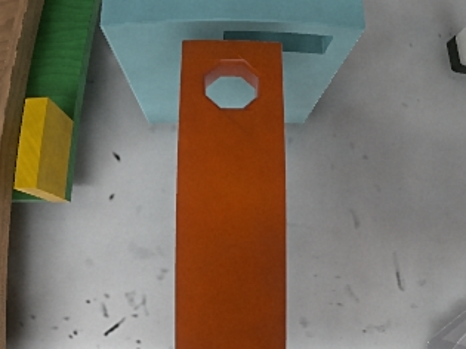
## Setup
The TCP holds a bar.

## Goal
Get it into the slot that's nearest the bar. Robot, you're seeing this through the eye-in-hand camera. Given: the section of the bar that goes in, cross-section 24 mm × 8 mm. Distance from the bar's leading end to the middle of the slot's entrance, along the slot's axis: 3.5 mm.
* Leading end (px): [231, 48]
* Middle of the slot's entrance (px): [276, 41]
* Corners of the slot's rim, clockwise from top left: [223, 30], [333, 36], [324, 54], [222, 50]
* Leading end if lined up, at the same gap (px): [277, 53]
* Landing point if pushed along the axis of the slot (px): [231, 36]
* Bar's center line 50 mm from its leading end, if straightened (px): [233, 242]
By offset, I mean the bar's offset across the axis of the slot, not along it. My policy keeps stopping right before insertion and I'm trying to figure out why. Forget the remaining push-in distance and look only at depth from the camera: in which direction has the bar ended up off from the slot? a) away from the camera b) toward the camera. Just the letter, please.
b
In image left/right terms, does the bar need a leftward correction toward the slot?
No
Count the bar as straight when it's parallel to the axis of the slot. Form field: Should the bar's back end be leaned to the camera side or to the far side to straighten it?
The back end should be leaned 6° to the far side.
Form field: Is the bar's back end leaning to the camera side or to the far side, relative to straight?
The back end leans 6° to the camera side.
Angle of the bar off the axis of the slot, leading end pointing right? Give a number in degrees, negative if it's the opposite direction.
0
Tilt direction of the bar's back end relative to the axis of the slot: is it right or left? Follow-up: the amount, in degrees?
0°
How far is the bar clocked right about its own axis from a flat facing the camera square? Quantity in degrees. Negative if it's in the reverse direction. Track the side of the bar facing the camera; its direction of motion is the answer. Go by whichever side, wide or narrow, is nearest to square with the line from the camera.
2
